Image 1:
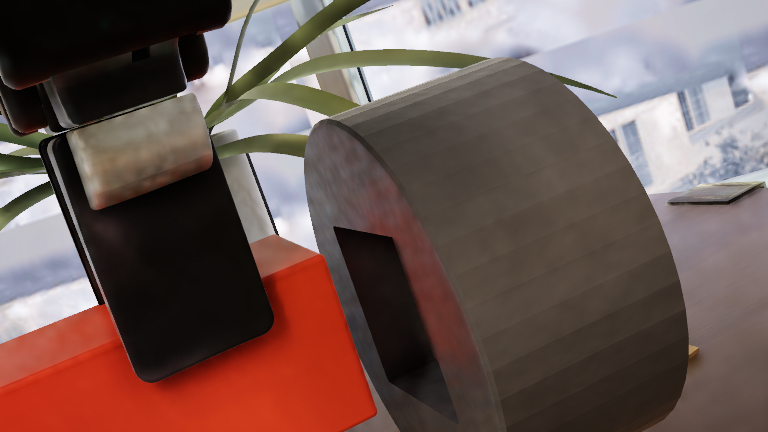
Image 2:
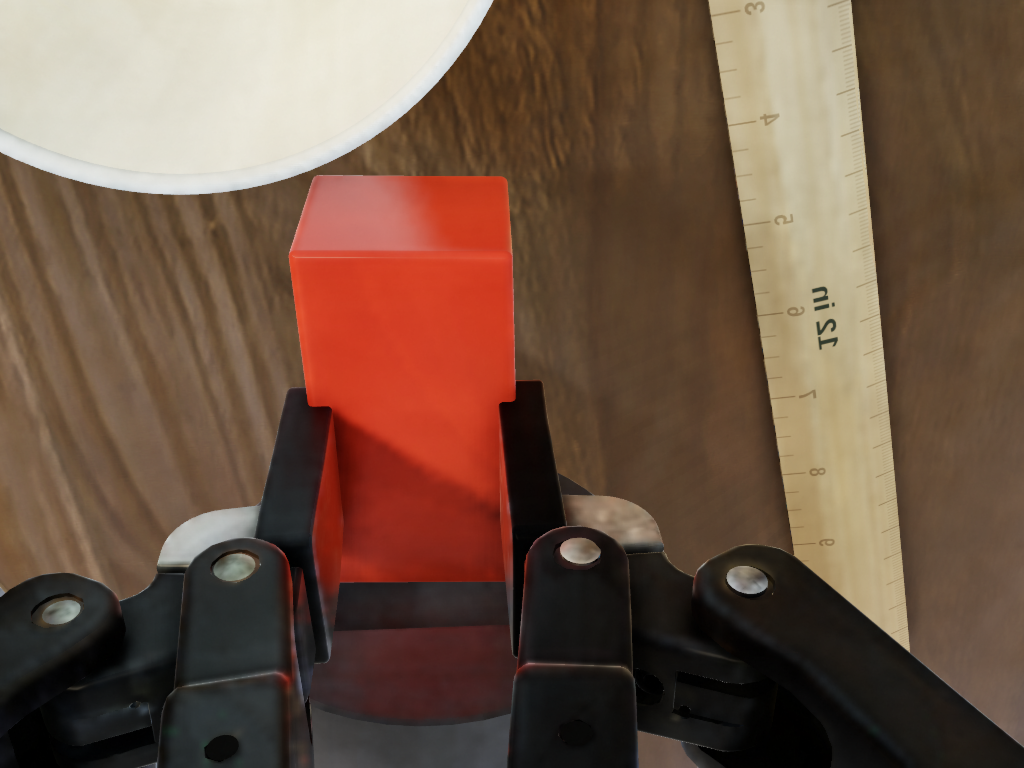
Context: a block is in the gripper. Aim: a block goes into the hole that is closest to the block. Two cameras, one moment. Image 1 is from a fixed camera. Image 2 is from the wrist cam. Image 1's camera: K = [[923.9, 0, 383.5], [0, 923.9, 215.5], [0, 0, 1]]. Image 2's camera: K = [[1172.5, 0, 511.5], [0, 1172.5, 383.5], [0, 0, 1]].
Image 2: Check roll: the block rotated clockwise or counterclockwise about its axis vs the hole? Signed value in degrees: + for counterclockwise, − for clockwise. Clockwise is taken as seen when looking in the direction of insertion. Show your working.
Across its leading end, its midline runs from (339, 527) to (516, 527)
Matched to the hole, that would run from (338, 531) to (516, 524)
So it's rolled about 3° clockwise
Answer: -3
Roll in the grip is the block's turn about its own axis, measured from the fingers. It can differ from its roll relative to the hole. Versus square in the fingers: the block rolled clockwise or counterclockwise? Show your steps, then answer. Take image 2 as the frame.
Across its leading end, its midline runs from (339, 527) to (516, 527)
Square in the fingers, that would run from (338, 529) to (516, 525)
So it's rolled about 2° clockwise
Answer: Clockwise
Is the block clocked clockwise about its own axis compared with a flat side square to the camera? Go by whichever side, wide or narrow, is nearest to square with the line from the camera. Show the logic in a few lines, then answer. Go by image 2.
Across its leading end, its midline runs from (339, 527) to (516, 527)
Square to the camera, that would run from (338, 530) to (516, 524)
So it's rolled about 3° clockwise
Answer: Yes
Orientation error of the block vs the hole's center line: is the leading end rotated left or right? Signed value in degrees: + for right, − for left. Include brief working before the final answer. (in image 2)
Leading end at (428, 527)
50 mm back along its center line: (421, 253)
If it were straight, that would be at (424, 253)
The difference has a component of 3.5 px left
At about 6.92 px/mm, that's 3.5 / 6.92 = 0.5 mm
Its tail end leans asin(0.5 / 50) = 1° that way, so its leading end points right
Answer: 1
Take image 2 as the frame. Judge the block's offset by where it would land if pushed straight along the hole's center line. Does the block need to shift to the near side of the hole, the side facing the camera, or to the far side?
far
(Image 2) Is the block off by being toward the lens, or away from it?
Toward the lens, 4.9 mm.
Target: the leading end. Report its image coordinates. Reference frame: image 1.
(324, 317)
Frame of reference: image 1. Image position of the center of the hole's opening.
(391, 317)
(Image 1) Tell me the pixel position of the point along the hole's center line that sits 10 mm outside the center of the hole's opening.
(341, 340)
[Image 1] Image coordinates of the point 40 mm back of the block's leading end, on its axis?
(100, 415)
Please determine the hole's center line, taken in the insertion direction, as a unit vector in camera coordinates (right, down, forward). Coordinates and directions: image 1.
[0.88, -0.36, 0.30]
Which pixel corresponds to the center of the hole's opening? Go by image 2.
(429, 561)
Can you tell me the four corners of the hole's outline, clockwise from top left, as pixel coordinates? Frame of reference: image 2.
(334, 507), (519, 502), (537, 623), (325, 631)
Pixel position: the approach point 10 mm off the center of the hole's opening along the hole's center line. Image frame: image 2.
(429, 516)
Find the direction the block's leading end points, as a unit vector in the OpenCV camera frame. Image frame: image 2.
[-0.02, 0.86, 0.52]
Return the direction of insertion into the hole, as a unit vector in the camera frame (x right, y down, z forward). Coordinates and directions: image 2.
[-0.03, 0.86, 0.51]
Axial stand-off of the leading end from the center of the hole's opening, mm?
11.4 mm
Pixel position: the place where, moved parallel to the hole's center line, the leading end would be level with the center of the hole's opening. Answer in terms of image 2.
(428, 580)
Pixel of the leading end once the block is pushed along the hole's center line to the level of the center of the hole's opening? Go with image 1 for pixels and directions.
(382, 292)
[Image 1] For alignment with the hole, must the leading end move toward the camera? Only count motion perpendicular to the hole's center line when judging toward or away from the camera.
No
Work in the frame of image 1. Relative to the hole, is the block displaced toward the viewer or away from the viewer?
Toward the viewer
